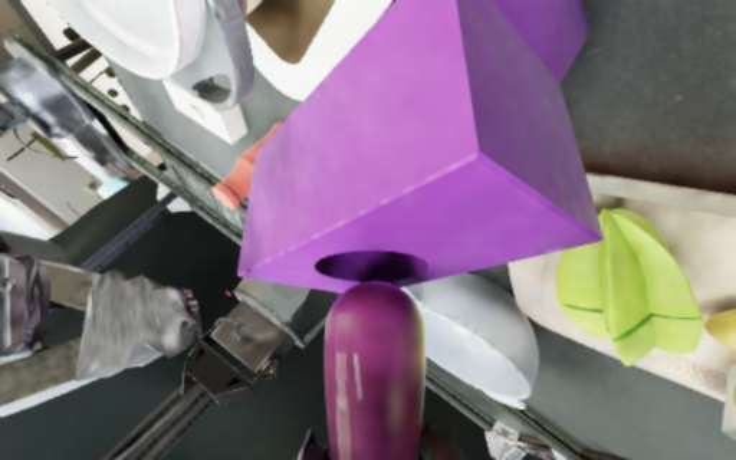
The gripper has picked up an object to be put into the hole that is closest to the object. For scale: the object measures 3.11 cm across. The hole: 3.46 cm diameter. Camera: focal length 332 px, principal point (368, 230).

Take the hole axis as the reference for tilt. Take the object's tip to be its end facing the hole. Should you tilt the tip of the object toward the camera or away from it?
toward

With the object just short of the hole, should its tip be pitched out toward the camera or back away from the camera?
Out toward the camera

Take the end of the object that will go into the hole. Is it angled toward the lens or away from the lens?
Away from the lens

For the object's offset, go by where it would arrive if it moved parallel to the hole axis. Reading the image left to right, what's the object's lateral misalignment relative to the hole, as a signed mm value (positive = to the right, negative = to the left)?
+1.2 mm

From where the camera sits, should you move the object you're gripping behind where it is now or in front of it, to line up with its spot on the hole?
In front
